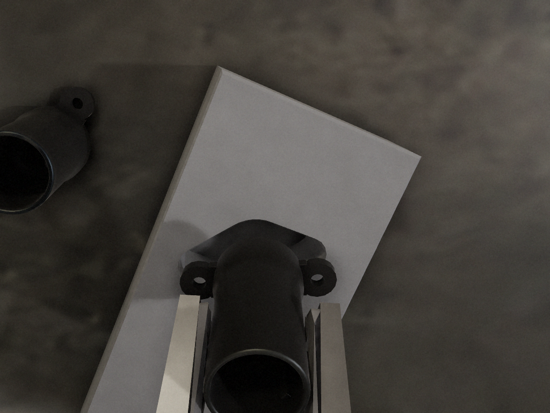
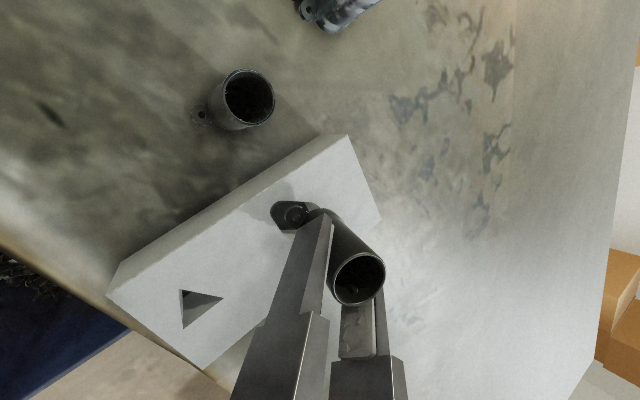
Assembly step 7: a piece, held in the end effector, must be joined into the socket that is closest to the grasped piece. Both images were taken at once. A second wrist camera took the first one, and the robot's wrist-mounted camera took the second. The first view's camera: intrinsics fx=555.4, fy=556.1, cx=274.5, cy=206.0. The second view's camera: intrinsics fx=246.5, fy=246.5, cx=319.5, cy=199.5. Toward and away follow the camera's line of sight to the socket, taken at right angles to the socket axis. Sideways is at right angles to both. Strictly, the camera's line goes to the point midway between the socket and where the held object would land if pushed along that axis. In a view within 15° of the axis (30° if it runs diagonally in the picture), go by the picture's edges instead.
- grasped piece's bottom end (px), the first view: [258, 276]
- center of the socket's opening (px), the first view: [253, 260]
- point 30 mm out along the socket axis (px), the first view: [265, 305]
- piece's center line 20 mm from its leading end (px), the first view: [257, 319]
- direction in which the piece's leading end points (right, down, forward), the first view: [-0.02, -0.41, 0.91]
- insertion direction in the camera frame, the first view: [-0.14, -0.28, 0.95]
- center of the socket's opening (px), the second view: [304, 223]
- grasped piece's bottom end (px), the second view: [319, 230]
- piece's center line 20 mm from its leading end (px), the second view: [334, 248]
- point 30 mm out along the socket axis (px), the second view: [331, 244]
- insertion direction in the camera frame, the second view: [-0.48, -0.23, 0.85]
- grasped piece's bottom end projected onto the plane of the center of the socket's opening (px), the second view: [305, 220]
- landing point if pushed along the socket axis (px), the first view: [252, 254]
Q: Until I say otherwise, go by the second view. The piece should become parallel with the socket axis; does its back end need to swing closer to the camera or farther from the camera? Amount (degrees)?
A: 6° farther
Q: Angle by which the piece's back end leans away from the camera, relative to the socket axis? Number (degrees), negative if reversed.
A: -6
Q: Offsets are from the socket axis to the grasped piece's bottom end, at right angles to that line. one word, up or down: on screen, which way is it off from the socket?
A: up
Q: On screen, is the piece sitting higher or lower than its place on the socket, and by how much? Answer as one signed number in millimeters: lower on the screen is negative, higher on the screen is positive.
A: +2 mm
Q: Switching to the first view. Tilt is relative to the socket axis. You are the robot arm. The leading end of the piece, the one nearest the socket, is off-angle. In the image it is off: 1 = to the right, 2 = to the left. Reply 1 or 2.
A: 1
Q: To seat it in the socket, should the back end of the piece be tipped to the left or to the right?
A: right
